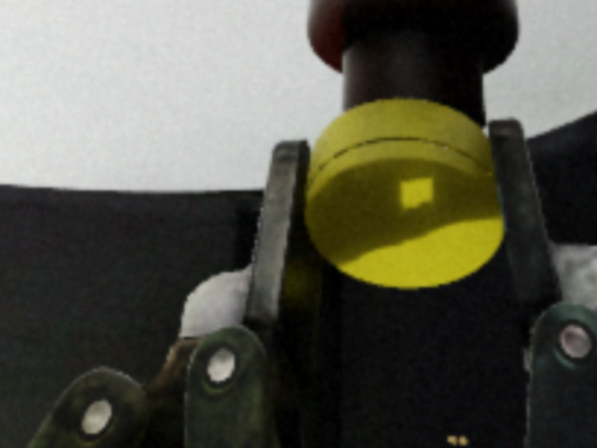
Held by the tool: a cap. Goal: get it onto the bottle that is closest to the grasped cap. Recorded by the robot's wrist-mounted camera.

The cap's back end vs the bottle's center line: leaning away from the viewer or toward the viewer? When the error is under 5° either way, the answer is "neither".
toward
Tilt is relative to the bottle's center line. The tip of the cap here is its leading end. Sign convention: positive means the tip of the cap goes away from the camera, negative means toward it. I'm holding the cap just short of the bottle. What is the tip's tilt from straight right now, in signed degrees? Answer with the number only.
26
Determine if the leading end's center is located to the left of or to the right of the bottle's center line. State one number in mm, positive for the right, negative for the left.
-2.0
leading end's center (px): (403, 167)
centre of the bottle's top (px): (412, 124)
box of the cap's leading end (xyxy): [310, 97, 498, 229]
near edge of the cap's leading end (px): (402, 97)
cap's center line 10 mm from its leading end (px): (404, 208)
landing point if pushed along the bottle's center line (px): (403, 124)
